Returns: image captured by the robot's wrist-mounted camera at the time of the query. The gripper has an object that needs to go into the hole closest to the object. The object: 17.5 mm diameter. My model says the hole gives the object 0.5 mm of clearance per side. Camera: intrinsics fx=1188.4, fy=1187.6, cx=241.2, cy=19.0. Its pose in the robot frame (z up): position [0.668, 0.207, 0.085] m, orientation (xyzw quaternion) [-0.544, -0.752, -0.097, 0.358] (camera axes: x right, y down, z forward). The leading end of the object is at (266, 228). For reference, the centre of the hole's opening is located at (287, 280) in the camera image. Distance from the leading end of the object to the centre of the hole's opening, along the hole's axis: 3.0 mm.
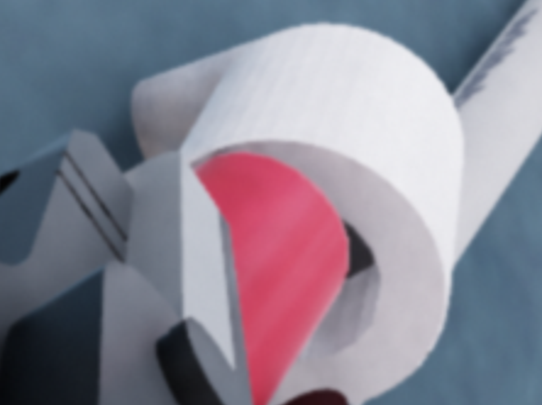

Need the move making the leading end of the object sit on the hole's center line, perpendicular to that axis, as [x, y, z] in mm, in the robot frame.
[5.1, 5.2, -2.5]
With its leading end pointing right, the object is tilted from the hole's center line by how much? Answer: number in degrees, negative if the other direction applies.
12
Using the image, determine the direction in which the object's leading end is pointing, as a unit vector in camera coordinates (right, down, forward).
[0.44, -0.40, 0.80]
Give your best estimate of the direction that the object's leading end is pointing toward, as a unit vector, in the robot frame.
[-0.77, 0.60, -0.20]
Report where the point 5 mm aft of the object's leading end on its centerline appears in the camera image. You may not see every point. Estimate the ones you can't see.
(243, 257)
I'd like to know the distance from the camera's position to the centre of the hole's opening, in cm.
12.0 cm
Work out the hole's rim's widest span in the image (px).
189 px
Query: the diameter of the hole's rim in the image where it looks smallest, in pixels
156 px
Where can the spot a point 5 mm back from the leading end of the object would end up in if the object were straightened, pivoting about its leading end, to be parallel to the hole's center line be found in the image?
(255, 256)
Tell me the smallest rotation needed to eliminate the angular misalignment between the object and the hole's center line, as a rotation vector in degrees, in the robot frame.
[-9, -11, 3]
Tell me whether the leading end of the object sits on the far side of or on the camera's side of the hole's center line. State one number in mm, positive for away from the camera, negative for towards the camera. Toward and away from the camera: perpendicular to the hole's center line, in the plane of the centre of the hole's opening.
-6.7
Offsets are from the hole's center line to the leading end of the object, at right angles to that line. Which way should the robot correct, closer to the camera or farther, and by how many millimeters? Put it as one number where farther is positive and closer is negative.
+6.7 mm
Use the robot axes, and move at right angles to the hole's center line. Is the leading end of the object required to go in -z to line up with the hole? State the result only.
yes
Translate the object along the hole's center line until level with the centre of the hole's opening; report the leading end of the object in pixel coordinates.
(272, 212)
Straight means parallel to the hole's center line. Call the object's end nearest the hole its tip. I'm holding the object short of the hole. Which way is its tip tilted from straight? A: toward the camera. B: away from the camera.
A
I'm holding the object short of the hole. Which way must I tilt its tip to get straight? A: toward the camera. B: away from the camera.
B
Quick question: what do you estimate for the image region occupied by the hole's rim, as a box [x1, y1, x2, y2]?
[196, 196, 381, 360]
